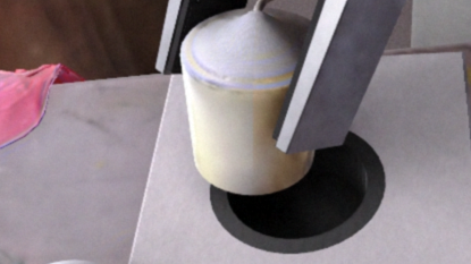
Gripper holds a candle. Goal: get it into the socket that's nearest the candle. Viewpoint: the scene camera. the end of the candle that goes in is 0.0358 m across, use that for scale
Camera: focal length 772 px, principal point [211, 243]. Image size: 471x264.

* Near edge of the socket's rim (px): [305, 237]
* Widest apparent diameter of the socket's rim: 141 px
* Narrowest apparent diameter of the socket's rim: 105 px
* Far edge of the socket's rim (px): [287, 133]
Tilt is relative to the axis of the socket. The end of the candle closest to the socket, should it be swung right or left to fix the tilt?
It should be swung right.
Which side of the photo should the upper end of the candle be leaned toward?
The left.
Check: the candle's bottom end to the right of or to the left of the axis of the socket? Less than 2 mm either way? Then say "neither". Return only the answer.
Left
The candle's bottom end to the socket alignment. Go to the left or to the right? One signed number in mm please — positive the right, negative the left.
10.8
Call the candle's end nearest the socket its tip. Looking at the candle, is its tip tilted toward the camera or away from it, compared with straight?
toward
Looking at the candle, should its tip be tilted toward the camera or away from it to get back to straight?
away
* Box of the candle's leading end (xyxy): [196, 123, 311, 198]
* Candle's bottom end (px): [253, 159]
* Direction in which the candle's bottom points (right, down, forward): [0.05, 0.68, 0.73]
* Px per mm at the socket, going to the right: 3.5
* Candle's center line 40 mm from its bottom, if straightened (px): [233, 49]
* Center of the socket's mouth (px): [295, 183]
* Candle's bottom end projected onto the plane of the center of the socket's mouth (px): [255, 167]
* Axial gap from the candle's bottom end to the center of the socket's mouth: 3.6 mm
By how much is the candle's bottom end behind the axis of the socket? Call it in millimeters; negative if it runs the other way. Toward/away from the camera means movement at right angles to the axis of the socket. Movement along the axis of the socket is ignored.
8.6
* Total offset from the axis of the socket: 13.8 mm
